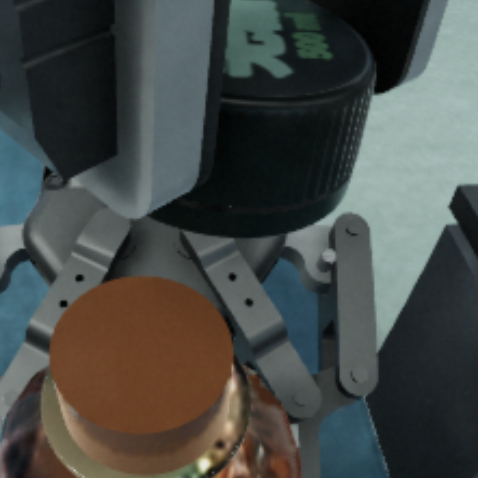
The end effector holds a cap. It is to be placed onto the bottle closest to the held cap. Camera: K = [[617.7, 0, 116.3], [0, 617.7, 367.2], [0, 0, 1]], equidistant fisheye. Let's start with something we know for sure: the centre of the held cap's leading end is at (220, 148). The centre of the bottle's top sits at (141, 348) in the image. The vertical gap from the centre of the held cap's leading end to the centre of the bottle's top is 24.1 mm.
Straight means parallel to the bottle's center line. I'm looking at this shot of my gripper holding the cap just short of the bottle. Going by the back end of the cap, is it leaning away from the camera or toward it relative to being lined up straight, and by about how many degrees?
Away from the camera, 3°
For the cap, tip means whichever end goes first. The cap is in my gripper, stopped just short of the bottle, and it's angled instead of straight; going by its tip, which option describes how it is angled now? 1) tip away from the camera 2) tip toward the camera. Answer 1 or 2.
2
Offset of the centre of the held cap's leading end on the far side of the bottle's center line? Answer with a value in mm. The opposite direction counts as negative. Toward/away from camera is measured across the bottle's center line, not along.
13
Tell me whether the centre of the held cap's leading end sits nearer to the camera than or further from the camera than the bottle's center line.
Further
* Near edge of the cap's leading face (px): (224, 239)
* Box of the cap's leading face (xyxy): [88, 82, 349, 240]
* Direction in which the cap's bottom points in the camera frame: [0.01, 0.55, 0.84]
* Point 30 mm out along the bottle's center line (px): (136, 182)
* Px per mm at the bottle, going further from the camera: 6.3
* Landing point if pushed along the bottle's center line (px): (207, 276)
